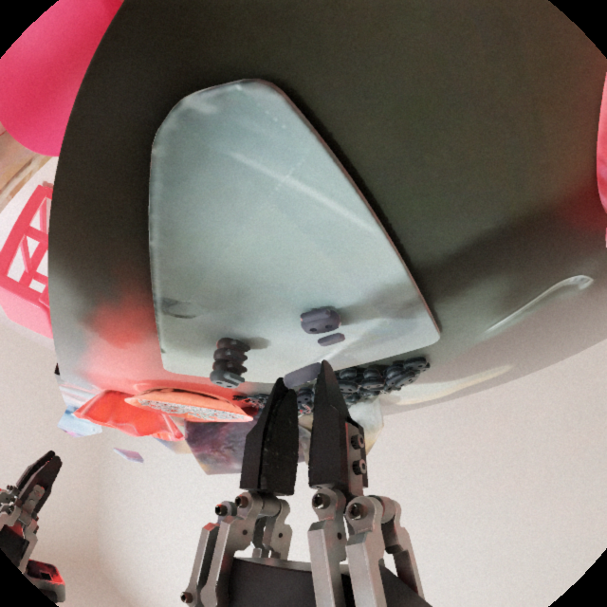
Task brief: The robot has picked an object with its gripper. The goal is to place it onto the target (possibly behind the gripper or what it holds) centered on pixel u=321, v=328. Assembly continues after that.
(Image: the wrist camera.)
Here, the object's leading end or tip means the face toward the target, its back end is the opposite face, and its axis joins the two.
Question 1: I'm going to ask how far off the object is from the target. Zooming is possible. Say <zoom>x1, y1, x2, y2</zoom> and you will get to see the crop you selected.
<zoom>240, 250, 390, 400</zoom>
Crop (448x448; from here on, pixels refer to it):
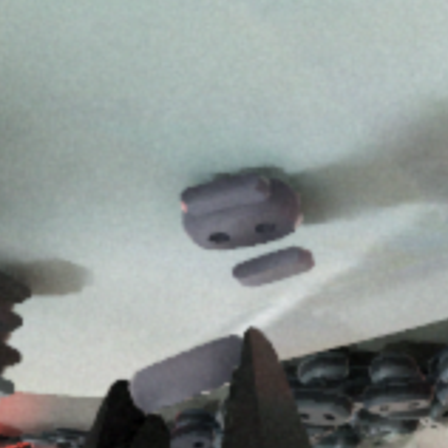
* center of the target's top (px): (242, 232)
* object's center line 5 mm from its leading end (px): (195, 382)
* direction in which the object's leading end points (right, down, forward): [-0.35, -0.89, 0.29]
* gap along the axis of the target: 23.0 mm
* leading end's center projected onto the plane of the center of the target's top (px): (183, 231)
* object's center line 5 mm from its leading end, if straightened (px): (185, 382)
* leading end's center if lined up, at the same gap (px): (248, 354)
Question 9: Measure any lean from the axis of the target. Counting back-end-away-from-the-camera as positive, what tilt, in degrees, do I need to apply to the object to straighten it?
-15 degrees
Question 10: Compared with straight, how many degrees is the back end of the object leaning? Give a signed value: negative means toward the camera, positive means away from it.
+15°
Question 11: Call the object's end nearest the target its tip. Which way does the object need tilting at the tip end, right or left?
Right
